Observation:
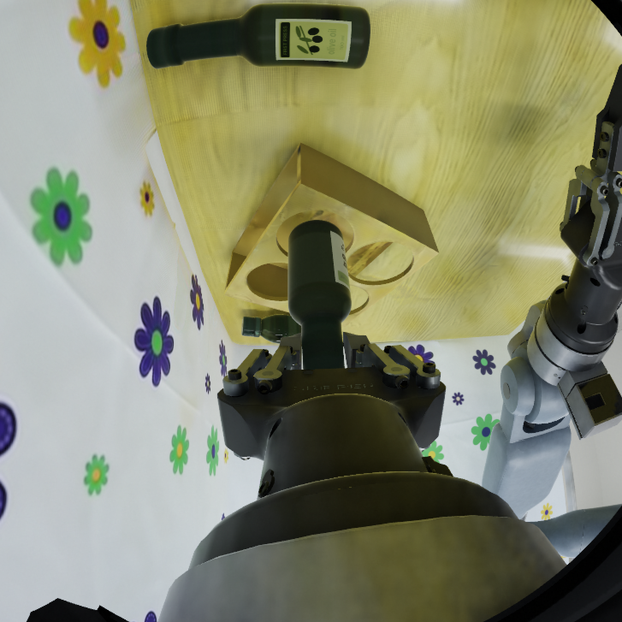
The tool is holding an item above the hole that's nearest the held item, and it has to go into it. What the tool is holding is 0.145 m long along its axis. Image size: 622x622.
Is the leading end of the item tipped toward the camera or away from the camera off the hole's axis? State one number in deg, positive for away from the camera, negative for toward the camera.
-1.2
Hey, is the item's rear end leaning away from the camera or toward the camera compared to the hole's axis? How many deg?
away, 1.2°
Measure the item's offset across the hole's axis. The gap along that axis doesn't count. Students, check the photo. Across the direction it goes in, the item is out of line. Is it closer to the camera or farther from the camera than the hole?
Closer
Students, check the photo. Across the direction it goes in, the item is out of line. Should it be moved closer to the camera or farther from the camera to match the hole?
Farther
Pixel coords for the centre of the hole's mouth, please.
(315, 239)
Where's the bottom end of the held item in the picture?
(315, 236)
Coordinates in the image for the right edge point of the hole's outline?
(354, 237)
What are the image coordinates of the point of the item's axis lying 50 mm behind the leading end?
(318, 284)
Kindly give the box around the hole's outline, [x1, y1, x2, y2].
[275, 210, 353, 263]
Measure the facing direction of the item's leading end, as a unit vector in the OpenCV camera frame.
[-0.04, -0.85, 0.53]
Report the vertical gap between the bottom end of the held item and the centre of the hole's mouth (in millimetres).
2.8 mm
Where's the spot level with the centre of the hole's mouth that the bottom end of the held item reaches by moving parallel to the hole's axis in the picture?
(315, 234)
